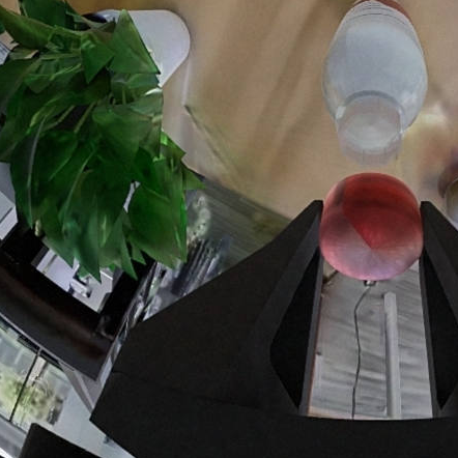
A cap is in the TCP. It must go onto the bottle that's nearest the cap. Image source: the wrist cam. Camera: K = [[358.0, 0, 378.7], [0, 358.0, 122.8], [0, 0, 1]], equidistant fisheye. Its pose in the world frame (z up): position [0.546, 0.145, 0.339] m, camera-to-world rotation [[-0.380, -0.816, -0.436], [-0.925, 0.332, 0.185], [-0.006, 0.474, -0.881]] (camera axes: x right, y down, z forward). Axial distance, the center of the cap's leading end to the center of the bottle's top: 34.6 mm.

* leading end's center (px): [371, 213]
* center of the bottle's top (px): [370, 141]
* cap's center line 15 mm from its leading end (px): [371, 244]
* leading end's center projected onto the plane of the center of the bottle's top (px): [373, 156]
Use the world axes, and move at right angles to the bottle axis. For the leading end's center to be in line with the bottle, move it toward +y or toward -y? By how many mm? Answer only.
-y, 1.4 mm
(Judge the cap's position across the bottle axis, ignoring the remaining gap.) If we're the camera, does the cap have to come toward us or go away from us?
toward us
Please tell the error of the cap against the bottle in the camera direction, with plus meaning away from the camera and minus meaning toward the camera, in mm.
+7.0 mm
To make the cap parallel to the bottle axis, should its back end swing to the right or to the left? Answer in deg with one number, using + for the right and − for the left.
-1
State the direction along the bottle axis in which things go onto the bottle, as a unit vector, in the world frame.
[0.00, 0.00, -1.00]
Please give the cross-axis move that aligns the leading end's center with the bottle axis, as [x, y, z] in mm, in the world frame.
[7.1, -1.4, 0.0]
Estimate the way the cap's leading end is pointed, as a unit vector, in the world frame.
[-0.05, 0.04, -1.00]
